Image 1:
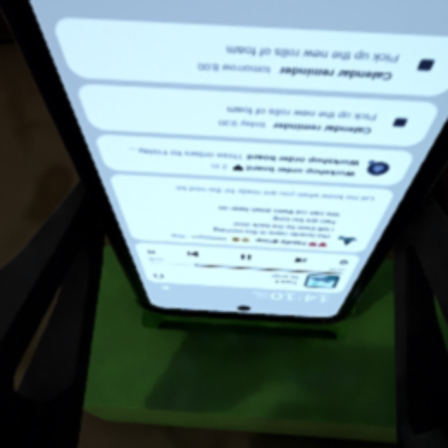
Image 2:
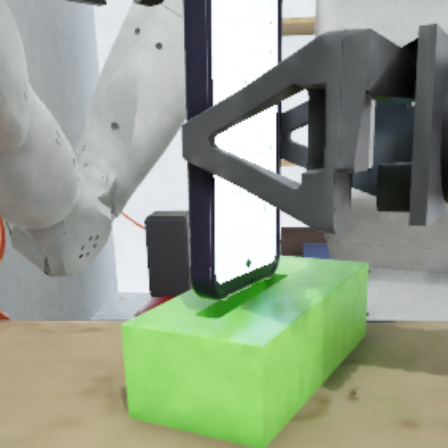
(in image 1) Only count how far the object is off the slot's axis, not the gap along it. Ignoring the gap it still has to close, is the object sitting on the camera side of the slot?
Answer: No

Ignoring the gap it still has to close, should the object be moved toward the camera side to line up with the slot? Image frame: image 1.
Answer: Yes

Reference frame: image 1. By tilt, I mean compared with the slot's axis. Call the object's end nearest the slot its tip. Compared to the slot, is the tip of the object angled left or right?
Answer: Left.
